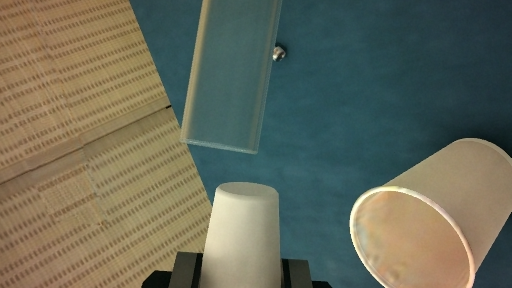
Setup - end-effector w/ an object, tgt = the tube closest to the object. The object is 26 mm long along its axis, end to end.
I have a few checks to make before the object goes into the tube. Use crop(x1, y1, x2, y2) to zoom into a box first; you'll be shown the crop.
crop(160, 18, 430, 288)
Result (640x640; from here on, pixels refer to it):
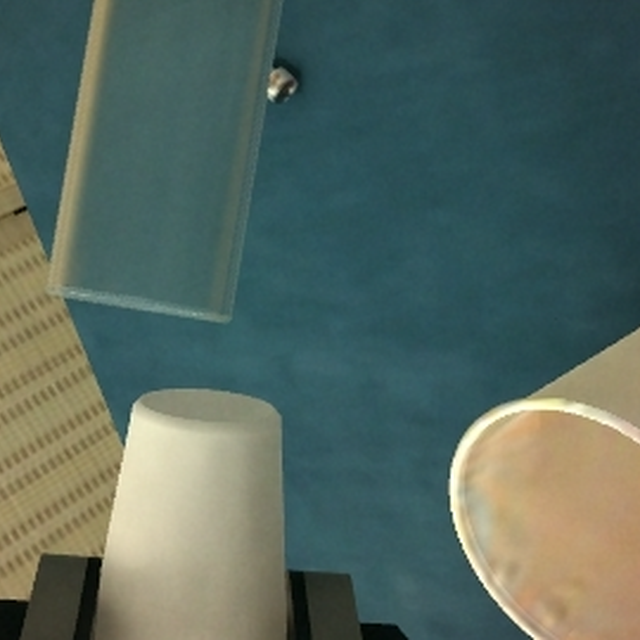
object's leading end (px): (207, 404)
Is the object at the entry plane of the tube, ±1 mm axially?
no
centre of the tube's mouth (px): (138, 309)
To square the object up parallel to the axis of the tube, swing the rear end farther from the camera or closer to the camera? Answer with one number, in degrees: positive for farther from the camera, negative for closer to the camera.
-10.0
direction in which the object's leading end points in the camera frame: [0.08, -0.98, -0.16]
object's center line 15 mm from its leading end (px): (195, 545)
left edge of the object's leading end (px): (132, 398)
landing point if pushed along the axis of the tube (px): (221, 322)
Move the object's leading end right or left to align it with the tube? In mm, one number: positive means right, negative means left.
-9.0
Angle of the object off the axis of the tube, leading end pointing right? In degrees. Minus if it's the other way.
-4.7
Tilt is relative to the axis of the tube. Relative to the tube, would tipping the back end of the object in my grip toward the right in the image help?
No
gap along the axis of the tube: 8.5 mm
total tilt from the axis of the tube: 11.1°
